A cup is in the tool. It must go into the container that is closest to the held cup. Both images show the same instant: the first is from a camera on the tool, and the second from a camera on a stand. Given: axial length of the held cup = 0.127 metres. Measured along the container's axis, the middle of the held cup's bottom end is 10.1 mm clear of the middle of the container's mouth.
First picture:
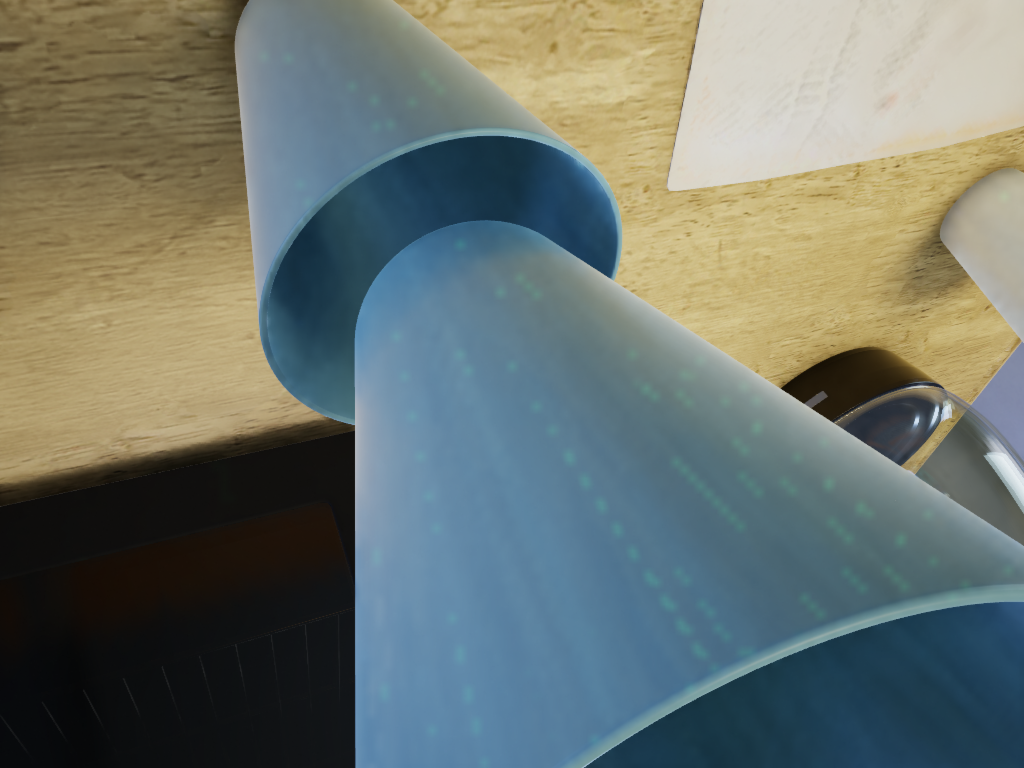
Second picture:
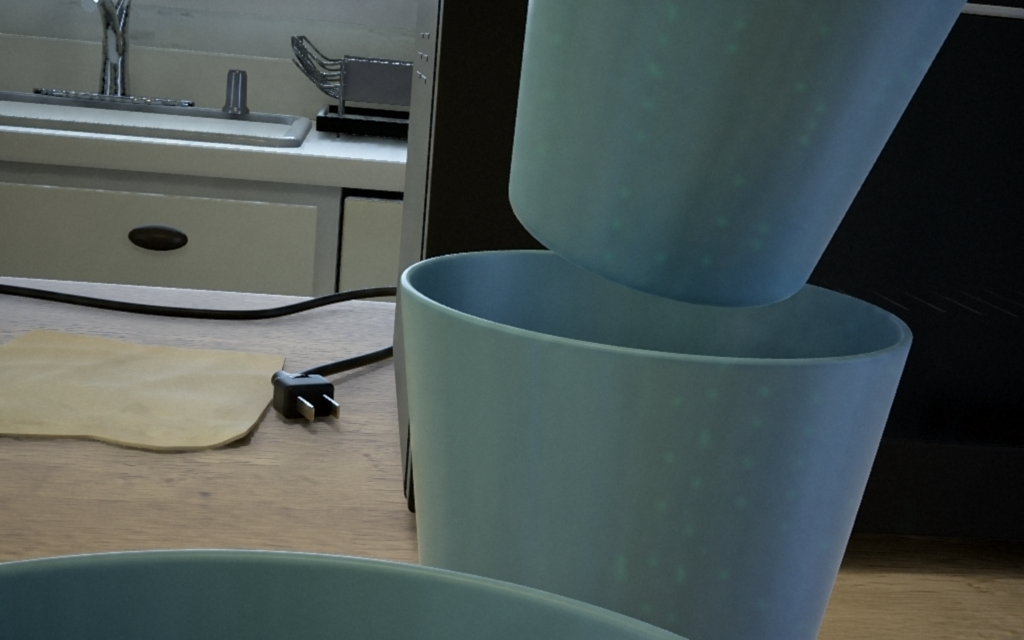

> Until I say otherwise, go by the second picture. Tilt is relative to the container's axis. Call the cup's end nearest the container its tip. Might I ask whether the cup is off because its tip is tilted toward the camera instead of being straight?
No
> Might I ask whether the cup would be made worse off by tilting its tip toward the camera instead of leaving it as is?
No
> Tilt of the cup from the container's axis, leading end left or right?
left
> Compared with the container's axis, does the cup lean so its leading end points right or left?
left
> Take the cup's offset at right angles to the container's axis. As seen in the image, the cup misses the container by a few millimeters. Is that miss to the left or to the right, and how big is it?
To the left, 0.8 mm
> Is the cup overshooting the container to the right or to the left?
left
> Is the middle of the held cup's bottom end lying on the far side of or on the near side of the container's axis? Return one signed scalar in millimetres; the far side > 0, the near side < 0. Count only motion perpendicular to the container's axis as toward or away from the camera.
-0.2
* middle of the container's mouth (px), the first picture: [453, 300]
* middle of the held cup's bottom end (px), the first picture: [472, 328]
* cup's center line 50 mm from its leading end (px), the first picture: [544, 460]
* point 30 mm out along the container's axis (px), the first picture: [502, 392]
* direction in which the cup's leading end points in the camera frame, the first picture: [-0.29, -0.52, 0.80]
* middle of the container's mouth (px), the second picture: [652, 296]
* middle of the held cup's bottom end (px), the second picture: [654, 238]
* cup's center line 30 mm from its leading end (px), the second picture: [707, 73]
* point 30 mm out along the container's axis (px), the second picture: [672, 123]
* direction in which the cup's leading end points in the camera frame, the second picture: [-0.24, 0.87, 0.44]
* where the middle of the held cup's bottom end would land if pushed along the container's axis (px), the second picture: [647, 295]
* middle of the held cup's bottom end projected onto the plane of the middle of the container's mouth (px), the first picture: [456, 300]
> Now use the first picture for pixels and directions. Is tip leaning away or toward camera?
away
